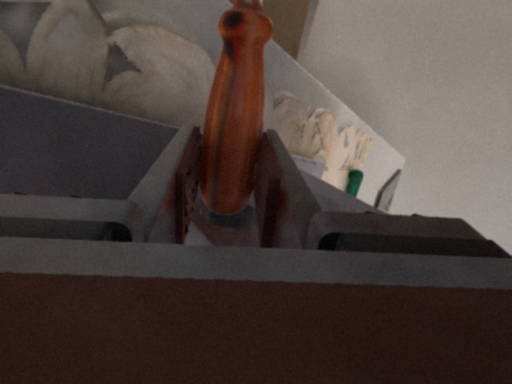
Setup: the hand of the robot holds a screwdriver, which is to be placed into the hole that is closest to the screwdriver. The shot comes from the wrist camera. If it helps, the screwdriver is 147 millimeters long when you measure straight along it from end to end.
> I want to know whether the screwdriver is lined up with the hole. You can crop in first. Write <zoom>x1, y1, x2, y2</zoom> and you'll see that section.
<zoom>100, 0, 400, 300</zoom>
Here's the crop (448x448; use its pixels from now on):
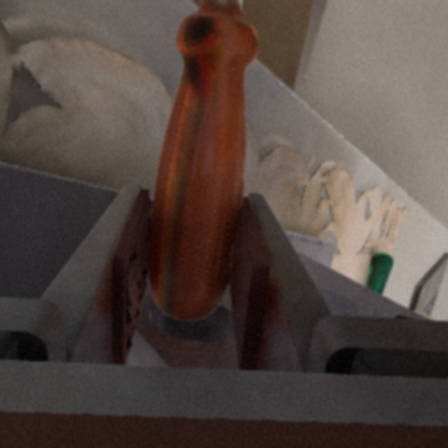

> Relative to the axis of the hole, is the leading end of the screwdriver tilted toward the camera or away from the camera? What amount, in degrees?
Away, 2.0°

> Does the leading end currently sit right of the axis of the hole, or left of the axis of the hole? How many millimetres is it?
Left, 3.2 mm

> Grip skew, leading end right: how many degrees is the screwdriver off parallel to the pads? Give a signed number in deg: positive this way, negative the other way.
-3.2

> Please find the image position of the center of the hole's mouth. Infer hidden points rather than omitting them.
(196, 319)

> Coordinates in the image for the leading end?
(184, 313)

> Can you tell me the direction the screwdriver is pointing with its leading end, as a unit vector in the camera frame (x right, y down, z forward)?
[-0.15, 0.91, 0.39]

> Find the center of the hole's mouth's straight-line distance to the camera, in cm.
12.6 cm

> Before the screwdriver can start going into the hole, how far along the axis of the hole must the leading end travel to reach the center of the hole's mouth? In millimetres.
1.9 mm

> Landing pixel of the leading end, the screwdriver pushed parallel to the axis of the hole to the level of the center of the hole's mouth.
(183, 320)
